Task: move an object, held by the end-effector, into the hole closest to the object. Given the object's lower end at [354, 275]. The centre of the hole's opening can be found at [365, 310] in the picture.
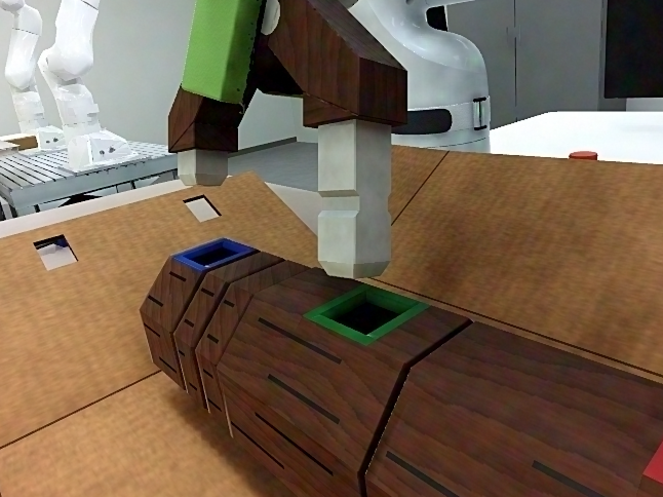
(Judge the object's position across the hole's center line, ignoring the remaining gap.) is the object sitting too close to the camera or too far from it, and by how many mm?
too far from the camera, 1.7 mm
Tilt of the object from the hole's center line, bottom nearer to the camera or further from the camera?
Nearer
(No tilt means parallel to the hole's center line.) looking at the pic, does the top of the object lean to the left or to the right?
right
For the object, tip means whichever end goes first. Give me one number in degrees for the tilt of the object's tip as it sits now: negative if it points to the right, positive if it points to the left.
+7°
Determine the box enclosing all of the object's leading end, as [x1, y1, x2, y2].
[323, 272, 385, 280]
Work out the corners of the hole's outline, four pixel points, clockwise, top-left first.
[322, 314], [365, 291], [409, 307], [365, 333]
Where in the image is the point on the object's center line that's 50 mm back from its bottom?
[354, 55]
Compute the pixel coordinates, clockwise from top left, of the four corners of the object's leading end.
[323, 275], [354, 272], [385, 276], [354, 280]
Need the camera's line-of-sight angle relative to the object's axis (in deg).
83°
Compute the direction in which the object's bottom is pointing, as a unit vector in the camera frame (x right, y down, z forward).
[0.00, 1.00, 0.01]
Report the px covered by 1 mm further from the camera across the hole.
2.1
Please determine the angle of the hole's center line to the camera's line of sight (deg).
62°
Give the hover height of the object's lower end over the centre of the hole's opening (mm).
8.1 mm
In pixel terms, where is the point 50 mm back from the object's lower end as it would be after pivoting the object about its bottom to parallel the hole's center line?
[327, 45]
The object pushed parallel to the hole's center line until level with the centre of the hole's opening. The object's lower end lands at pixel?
[358, 308]
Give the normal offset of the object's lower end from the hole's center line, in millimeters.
2.4 mm
